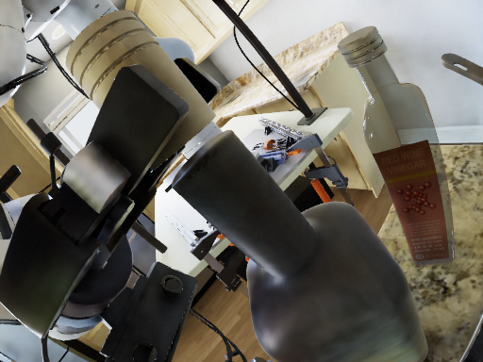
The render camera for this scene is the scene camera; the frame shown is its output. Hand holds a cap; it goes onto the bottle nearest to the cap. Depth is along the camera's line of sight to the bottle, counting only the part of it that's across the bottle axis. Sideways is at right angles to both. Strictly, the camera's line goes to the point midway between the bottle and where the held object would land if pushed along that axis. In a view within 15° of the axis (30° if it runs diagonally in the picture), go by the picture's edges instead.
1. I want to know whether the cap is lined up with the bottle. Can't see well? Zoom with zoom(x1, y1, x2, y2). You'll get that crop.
zoom(20, 10, 270, 260)
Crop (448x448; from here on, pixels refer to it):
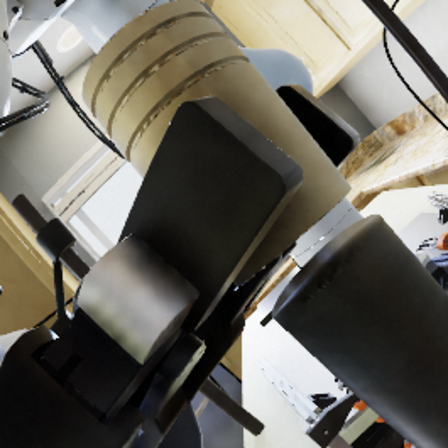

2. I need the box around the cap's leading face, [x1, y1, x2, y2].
[237, 188, 352, 288]

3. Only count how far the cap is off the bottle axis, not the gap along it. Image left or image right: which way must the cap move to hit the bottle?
Image right

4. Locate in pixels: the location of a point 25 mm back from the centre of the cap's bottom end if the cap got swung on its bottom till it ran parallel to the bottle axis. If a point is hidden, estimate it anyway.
(208, 145)

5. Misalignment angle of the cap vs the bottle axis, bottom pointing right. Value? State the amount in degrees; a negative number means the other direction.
-3

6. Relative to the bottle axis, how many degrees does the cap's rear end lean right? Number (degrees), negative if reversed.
3

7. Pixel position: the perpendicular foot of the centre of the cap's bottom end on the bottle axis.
(298, 236)

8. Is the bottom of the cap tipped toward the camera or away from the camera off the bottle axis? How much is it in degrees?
Toward, 4°

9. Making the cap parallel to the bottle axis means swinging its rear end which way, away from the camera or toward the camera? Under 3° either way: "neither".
Toward

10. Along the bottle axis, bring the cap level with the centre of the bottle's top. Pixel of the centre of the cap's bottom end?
(319, 263)

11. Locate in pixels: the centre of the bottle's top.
(324, 264)

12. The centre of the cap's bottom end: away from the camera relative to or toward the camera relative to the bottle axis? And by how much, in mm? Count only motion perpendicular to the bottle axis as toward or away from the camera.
Away, 3.7 mm

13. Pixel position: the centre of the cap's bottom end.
(294, 236)

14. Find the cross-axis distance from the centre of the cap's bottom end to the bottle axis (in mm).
3.8 mm
